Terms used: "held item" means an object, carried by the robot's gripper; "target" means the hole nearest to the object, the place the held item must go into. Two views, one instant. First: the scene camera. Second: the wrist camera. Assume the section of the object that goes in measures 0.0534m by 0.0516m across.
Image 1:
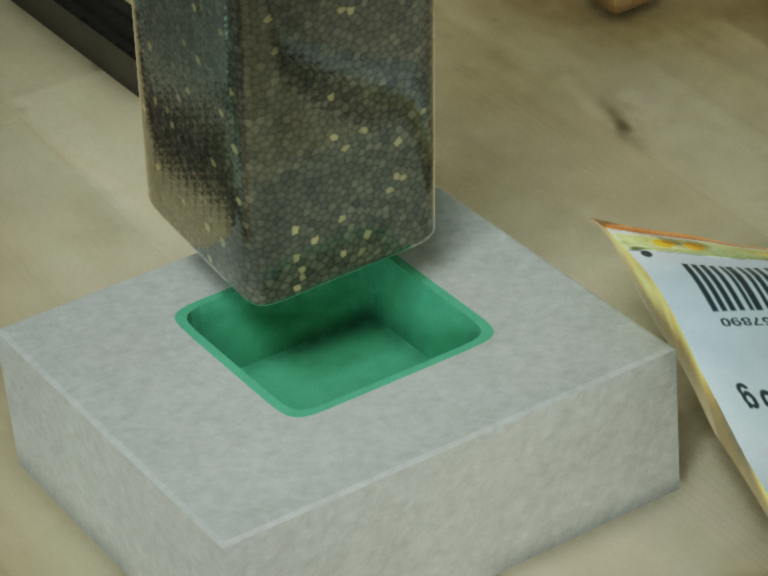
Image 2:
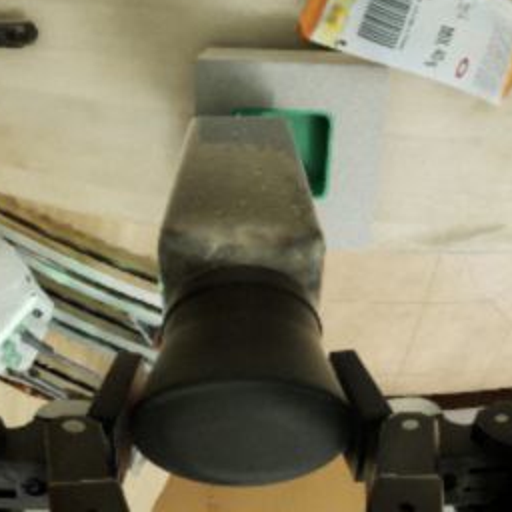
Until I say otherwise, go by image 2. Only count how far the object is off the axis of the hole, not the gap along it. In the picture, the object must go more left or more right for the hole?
More right
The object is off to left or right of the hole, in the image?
Left
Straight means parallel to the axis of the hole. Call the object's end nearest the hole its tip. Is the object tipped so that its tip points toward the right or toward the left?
Its tip points toward the left.
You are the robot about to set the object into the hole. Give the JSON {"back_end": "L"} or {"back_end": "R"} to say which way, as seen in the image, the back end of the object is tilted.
{"back_end": "R"}
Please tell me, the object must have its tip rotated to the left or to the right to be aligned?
To the right.
